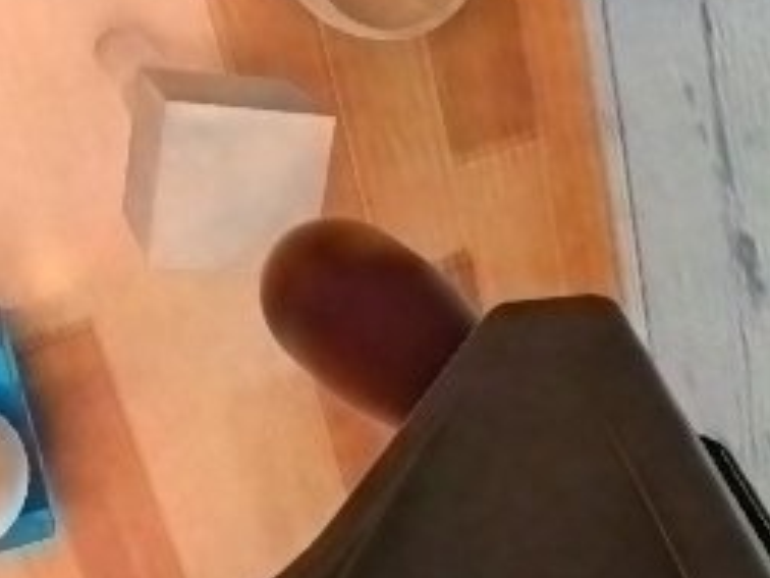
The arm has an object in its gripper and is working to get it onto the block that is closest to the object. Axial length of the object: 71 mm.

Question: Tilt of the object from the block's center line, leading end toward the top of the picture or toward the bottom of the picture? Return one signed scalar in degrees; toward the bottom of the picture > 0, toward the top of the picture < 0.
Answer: 3
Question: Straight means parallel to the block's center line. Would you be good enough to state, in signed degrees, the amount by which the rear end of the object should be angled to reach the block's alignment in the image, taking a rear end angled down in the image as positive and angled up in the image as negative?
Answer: +3°
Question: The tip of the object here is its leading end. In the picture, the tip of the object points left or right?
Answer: left
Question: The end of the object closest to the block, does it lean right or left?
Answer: It leans left.
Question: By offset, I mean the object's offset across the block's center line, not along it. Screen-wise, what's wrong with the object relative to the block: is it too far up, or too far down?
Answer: It's too far up on the screen.
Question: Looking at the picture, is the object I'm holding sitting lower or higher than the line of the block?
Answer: higher
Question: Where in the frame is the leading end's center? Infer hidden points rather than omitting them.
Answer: (317, 277)
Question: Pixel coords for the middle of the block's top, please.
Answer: (242, 191)
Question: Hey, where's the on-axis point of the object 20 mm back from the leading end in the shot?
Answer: (380, 329)
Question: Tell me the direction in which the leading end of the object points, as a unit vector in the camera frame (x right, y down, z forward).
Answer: [-0.33, -0.30, 0.90]
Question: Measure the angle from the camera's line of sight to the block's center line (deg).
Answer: 21°
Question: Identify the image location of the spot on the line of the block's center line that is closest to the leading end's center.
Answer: (329, 299)
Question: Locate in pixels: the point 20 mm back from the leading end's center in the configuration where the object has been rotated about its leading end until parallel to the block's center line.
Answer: (368, 340)
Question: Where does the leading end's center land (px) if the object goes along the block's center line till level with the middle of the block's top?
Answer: (232, 173)
